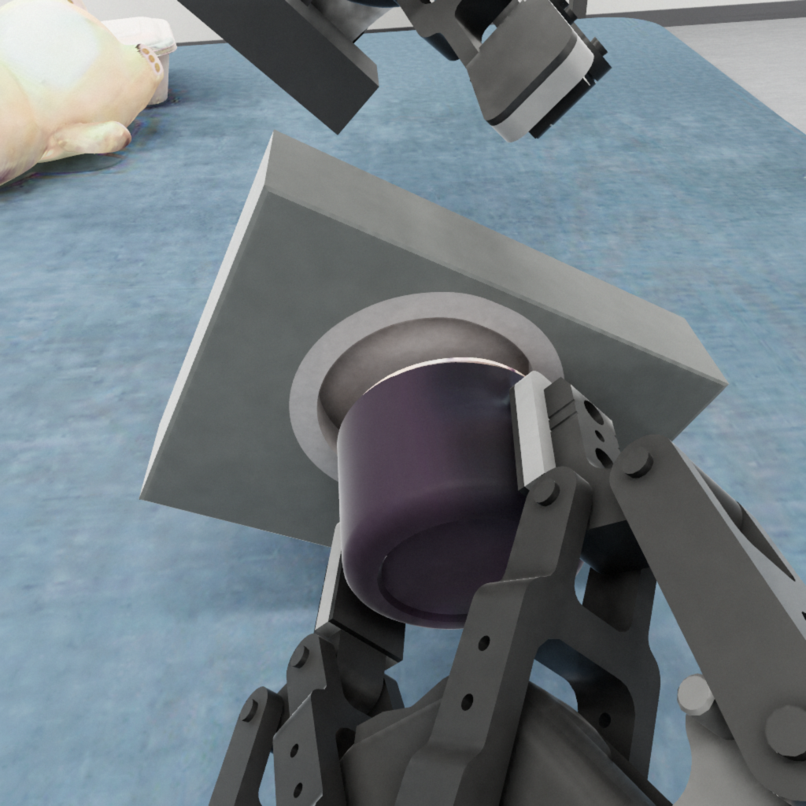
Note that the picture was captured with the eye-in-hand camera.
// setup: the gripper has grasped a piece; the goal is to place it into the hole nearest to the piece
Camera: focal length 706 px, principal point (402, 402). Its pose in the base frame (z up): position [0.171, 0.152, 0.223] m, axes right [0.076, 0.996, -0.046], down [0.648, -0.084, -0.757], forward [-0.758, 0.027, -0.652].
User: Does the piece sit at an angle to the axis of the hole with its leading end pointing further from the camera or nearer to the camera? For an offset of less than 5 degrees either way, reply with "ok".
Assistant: ok
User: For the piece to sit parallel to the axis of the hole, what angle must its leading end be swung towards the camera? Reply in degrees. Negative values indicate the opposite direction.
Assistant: -3.0
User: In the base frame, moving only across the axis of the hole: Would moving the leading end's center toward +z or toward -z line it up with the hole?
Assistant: +z
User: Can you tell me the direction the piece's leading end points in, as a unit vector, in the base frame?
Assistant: [-1.00, 0.01, 0.05]
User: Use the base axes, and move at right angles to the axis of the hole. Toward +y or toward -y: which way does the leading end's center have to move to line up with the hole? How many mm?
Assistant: 4.3 mm -y
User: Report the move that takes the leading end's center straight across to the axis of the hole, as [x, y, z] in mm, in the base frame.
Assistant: [0.0, -4.3, 2.6]
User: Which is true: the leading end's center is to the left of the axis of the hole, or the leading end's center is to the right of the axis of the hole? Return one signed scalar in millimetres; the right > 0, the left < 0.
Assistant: +4.0
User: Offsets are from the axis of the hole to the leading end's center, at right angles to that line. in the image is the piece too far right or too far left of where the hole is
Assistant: too far right
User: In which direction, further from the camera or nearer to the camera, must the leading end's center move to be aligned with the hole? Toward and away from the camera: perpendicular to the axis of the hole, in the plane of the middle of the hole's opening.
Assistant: nearer
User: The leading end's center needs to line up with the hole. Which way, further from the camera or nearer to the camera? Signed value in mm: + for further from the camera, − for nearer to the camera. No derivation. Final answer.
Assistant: -3.0
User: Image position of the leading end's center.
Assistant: (447, 436)
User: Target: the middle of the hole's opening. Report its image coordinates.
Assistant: (427, 408)
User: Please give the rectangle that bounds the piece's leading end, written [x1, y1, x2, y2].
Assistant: [341, 354, 551, 503]
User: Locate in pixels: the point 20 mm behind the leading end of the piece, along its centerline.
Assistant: (457, 494)
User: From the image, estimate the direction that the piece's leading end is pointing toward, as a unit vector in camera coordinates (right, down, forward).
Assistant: [-0.07, -0.69, 0.72]
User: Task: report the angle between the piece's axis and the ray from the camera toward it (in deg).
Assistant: 46.9
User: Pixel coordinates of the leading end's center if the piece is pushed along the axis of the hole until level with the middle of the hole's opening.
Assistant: (443, 414)
